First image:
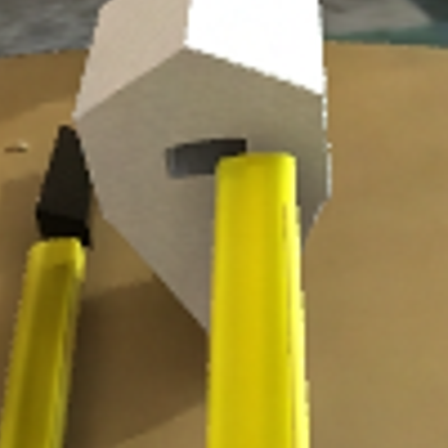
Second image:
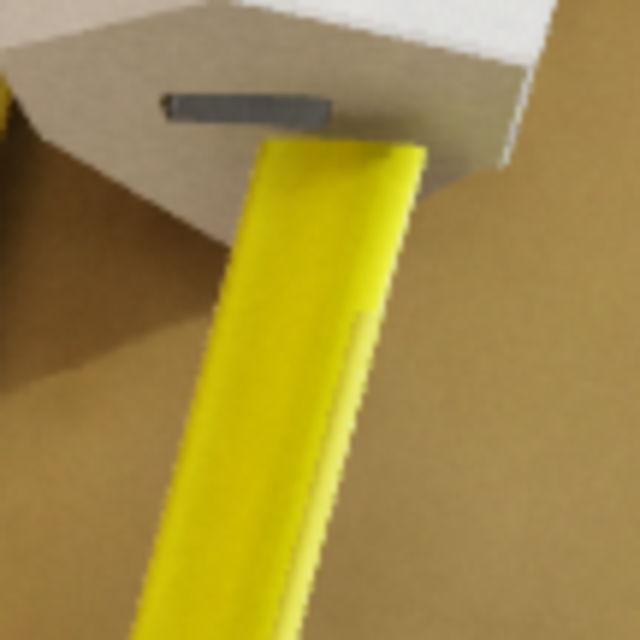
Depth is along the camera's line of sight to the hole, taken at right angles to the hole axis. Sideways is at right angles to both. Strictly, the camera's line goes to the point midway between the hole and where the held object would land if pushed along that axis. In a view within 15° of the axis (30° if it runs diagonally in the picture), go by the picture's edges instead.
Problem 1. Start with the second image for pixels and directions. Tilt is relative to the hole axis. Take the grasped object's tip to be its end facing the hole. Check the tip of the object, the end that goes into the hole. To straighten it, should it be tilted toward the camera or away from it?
Away from it

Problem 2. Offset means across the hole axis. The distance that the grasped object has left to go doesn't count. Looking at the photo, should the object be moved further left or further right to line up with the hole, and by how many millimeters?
Further left, 9 mm

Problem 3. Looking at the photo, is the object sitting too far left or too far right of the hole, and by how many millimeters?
Too far right, 9 mm
